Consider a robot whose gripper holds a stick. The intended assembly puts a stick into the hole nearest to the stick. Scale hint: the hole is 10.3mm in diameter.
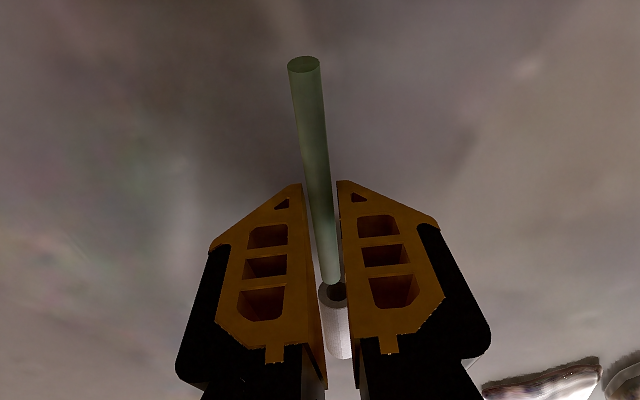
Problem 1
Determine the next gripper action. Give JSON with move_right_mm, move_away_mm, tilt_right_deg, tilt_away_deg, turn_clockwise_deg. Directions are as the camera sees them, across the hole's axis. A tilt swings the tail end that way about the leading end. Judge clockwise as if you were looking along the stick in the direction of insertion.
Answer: {"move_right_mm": 2.1, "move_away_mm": 1.8, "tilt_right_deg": 0, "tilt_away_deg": 6, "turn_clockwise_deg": 0}
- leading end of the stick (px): (330, 276)
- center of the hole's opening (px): (337, 291)
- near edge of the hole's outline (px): (338, 301)
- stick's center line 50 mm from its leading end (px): (320, 194)
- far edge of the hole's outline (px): (336, 281)
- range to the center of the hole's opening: 18.5 cm
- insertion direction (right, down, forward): [0.10, 0.74, 0.66]
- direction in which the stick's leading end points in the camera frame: [0.09, 0.67, 0.74]
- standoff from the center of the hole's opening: 13 mm
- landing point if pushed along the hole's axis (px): (333, 295)
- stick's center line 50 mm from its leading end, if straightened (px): (319, 184)
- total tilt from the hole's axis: 6°
